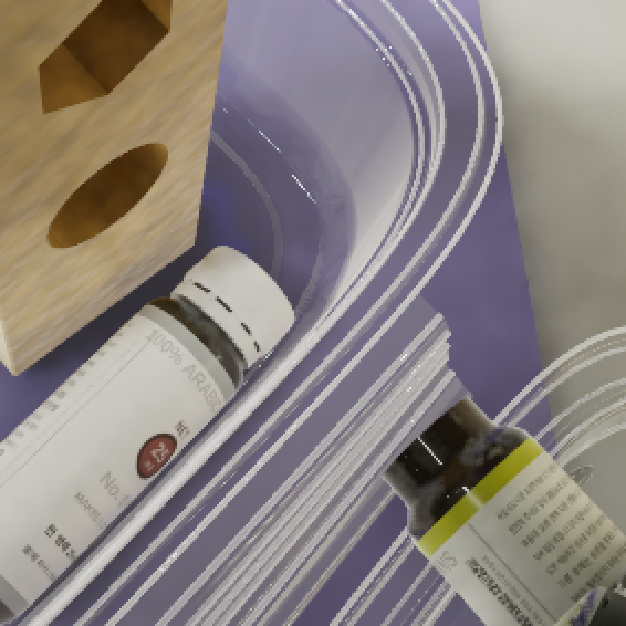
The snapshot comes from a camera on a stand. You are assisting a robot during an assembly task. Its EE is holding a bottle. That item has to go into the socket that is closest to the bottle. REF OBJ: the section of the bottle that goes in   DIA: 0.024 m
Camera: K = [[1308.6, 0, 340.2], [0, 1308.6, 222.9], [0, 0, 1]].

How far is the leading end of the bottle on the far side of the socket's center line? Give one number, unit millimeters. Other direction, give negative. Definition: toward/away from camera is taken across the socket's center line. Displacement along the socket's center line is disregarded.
-1.2
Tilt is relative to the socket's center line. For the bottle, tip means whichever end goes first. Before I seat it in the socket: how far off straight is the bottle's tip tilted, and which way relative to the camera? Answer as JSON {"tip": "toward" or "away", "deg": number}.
{"tip": "away", "deg": 2.3}
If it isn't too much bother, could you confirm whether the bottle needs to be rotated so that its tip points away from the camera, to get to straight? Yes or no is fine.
No
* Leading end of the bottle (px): [425, 437]
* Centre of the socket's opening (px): [109, 196]
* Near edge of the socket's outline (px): [89, 177]
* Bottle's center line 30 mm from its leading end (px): [562, 587]
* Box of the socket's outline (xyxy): [47, 142, 167, 248]
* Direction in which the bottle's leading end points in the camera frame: [-0.66, -0.71, 0.25]
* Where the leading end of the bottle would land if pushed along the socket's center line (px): [163, 146]
